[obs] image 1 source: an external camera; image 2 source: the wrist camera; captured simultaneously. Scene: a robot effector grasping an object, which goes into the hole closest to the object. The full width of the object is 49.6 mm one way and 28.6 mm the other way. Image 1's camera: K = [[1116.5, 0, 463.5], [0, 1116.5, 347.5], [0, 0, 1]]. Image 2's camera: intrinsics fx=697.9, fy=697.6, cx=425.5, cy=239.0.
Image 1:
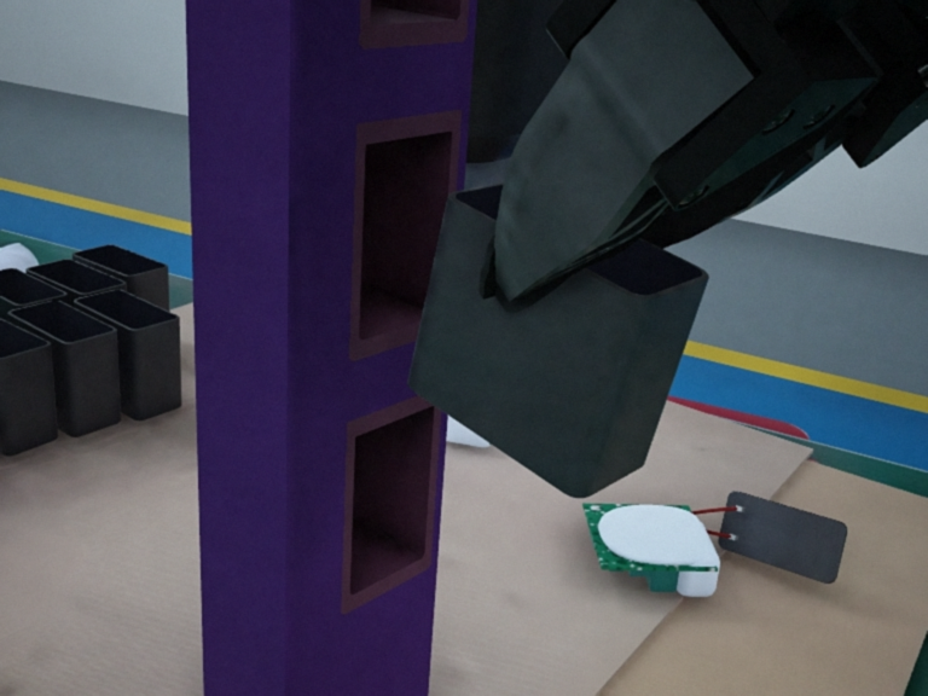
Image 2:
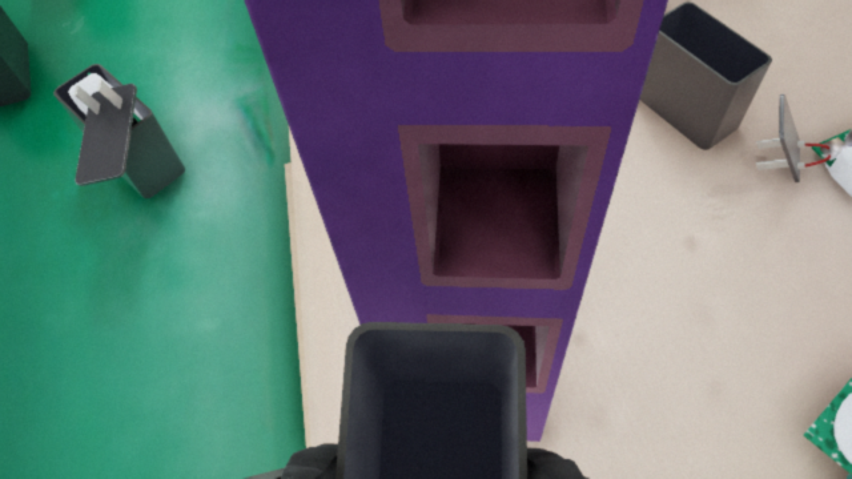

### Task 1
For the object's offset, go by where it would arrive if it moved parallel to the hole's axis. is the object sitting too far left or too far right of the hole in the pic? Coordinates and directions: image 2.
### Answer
too far left

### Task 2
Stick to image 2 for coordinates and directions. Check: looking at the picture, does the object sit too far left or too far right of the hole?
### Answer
Too far left

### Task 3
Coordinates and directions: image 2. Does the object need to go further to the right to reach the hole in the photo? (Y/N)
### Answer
Y

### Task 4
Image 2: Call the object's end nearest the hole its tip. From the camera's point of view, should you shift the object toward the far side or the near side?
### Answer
The near side

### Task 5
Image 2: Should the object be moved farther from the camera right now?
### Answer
No

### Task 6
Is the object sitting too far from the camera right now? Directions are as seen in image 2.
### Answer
Yes

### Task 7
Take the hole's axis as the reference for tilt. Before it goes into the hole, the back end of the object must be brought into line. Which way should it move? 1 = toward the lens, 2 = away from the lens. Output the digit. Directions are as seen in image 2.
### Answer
1

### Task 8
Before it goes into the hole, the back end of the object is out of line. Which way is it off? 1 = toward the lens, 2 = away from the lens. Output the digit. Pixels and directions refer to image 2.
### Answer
2

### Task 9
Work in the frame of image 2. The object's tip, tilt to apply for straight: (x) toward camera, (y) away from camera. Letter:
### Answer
y
